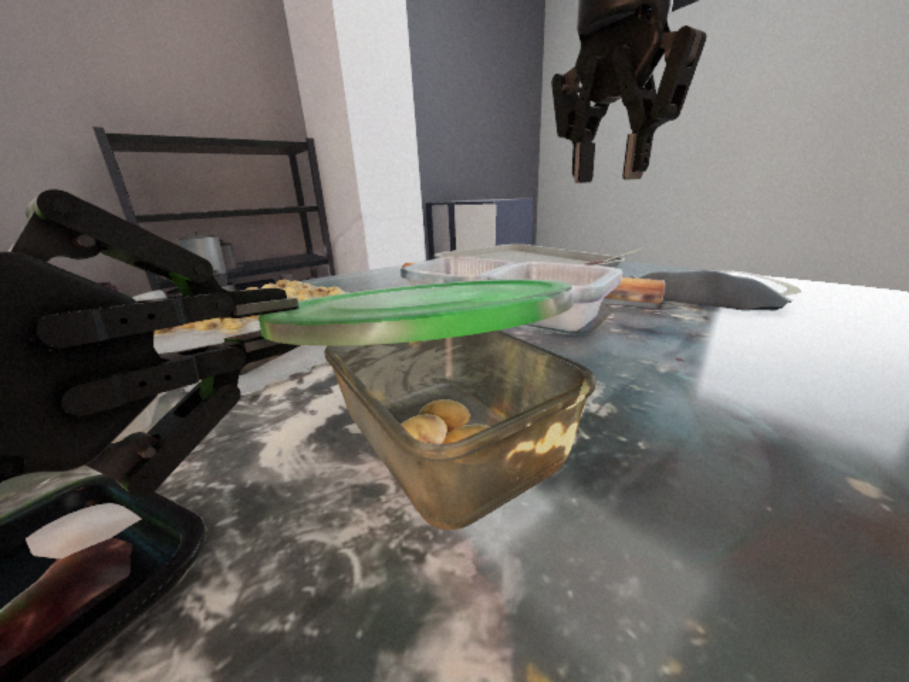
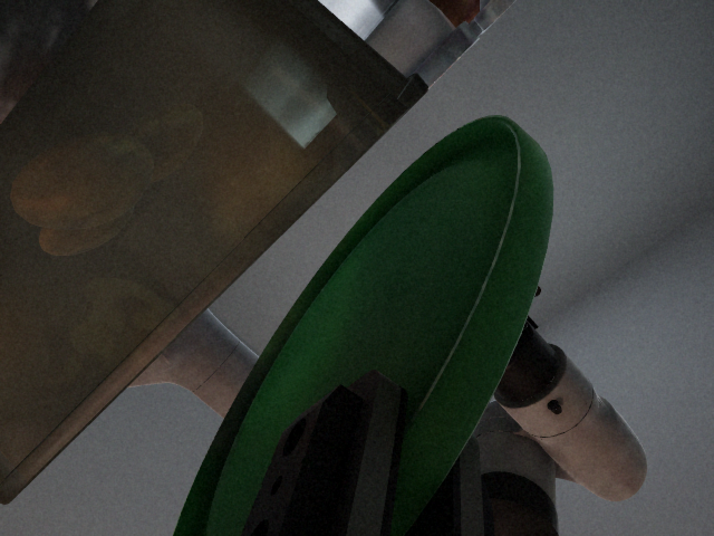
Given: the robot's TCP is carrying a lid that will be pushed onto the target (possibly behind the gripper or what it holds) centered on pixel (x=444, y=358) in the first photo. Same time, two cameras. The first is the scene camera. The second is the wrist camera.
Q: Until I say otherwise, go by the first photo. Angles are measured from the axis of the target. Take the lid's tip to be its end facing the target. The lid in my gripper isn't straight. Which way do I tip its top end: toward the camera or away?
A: Toward the camera.
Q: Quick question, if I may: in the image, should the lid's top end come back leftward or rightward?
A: It should come back 2° rightward.
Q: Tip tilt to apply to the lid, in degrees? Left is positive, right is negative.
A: +2°
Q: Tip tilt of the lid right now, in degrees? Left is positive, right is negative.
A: -2°
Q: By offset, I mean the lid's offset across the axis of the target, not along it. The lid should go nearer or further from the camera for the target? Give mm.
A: Nearer, 3.7 mm.
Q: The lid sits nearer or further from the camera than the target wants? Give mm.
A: Further, 3.7 mm.
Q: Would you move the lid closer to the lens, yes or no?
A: Yes
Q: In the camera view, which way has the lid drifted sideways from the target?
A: To the left
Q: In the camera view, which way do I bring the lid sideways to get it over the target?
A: To the right
